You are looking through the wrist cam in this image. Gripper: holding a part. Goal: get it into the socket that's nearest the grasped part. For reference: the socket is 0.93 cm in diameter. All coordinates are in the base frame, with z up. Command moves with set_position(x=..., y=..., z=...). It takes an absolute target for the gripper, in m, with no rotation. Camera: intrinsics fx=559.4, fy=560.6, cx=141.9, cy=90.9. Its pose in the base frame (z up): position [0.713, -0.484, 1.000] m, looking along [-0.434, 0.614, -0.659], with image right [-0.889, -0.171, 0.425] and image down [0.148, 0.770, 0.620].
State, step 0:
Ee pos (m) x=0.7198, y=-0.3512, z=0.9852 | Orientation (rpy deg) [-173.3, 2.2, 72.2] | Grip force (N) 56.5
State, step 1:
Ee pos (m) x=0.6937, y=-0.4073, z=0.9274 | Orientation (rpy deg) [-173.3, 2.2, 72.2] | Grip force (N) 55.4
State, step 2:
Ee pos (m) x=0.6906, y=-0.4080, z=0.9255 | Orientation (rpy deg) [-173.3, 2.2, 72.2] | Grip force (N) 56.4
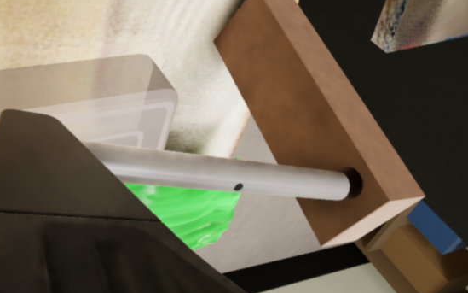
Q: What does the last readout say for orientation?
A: [-173.3, 2.2, 72.2]

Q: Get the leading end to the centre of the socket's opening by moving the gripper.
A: set_position(x=0.6844, y=-0.4056, z=0.9238)

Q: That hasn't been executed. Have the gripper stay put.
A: set_position(x=0.6906, y=-0.4080, z=0.9255)
